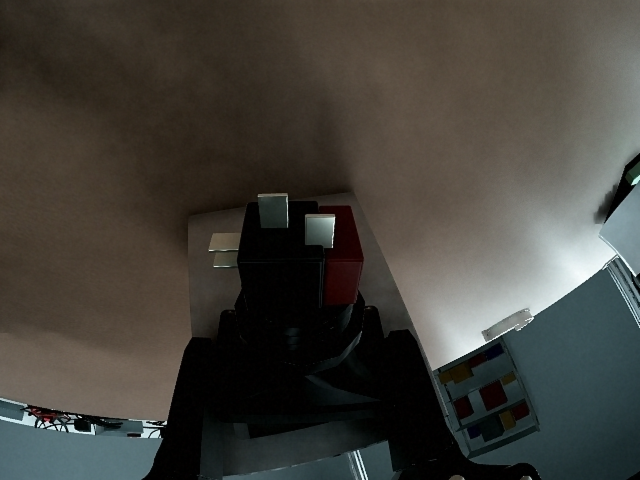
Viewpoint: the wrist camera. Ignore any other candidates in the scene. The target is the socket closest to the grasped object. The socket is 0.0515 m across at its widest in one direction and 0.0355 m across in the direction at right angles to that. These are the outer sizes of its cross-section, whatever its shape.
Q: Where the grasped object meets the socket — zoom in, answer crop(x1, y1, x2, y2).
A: crop(120, 110, 480, 470)
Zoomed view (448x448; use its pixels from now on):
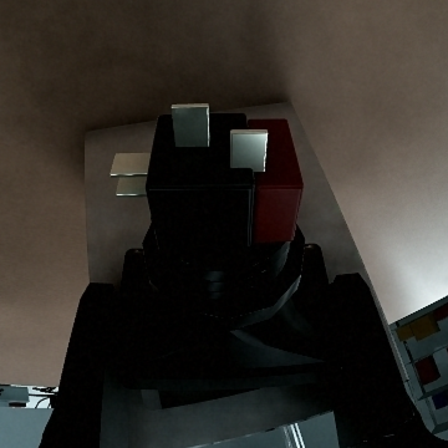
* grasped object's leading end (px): [226, 325]
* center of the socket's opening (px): [225, 331]
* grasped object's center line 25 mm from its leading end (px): [224, 275]
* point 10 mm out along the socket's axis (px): [226, 322]
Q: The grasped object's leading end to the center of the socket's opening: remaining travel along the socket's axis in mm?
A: Unclear when looking along the axis: roughly 2 to 14 mm. A look from the side would settle it.
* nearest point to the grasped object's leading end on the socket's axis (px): [226, 324]
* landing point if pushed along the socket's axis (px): [225, 332]
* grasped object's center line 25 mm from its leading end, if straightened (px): [228, 296]
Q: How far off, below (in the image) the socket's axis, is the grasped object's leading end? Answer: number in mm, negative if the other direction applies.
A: 0
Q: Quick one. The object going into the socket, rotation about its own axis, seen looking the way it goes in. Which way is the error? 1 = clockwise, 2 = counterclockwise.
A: 1
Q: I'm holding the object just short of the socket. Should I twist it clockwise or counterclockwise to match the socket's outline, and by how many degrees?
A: Counterclockwise, 11 degrees.
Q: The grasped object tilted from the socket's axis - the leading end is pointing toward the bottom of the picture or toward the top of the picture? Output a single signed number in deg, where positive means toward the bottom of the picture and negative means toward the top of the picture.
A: 11
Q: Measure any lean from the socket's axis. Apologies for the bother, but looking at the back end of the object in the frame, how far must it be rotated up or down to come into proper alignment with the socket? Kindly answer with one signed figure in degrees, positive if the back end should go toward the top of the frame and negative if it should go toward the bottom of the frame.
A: -11°
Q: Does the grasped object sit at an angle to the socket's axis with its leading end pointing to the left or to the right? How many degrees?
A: right, 2°
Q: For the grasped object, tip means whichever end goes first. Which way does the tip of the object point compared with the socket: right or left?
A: Right
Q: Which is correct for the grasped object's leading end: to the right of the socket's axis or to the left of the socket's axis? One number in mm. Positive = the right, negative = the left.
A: 0
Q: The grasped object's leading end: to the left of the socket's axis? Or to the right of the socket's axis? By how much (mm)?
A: 0 mm
